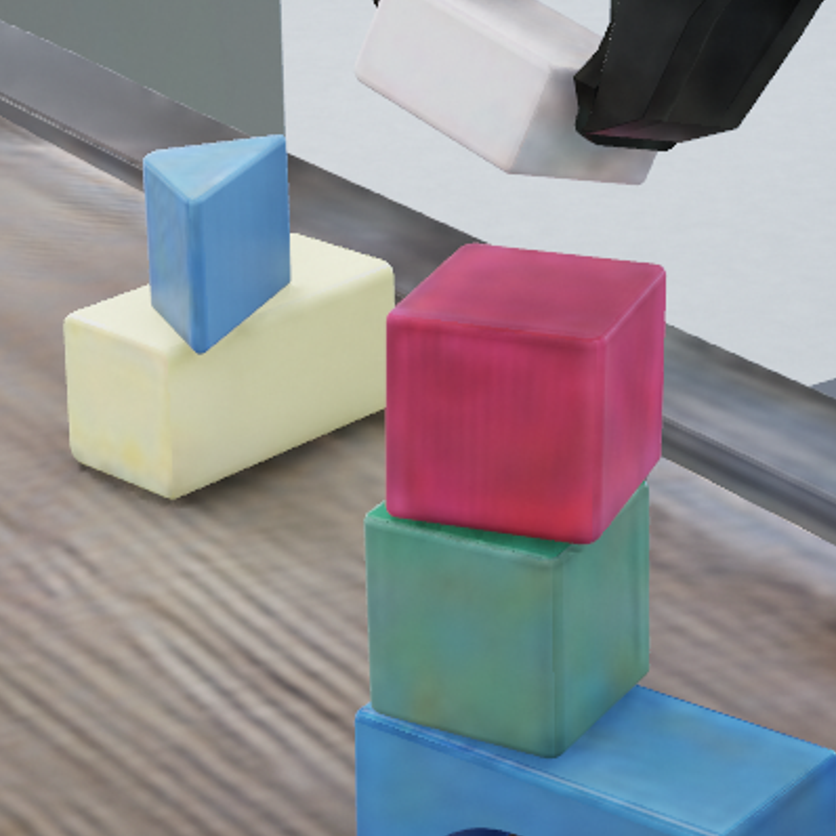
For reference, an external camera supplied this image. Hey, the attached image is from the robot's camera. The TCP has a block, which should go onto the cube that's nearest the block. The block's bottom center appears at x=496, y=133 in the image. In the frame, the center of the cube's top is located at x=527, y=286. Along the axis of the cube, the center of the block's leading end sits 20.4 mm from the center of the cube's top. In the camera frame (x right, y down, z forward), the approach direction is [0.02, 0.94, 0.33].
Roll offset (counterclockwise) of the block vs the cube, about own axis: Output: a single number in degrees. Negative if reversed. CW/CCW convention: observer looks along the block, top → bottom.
-23

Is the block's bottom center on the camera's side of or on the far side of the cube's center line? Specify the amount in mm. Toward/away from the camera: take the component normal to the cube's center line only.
far side, 2.9 mm

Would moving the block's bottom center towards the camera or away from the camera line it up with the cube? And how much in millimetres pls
towards, 2.9 mm

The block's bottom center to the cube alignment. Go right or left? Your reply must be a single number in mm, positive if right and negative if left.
+3.9

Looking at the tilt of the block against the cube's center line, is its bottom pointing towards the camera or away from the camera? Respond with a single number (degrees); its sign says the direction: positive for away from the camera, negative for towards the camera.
-4

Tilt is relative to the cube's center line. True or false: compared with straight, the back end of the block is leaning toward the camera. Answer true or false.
false

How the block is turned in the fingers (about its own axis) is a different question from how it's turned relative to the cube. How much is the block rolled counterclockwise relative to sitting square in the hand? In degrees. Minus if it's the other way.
-1

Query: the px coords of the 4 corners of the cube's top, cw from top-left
x=380, y=313, x=462, y=237, x=668, y=260, x=599, y=340

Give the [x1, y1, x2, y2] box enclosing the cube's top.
[380, 237, 668, 340]

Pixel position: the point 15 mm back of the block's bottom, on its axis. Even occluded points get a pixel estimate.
x=539, y=28

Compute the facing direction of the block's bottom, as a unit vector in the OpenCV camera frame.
[-0.36, 0.90, 0.25]

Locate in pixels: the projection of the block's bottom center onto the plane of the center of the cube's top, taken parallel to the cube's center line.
x=498, y=278

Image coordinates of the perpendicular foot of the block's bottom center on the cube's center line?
x=526, y=139

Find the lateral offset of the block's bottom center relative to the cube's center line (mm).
4.9 mm
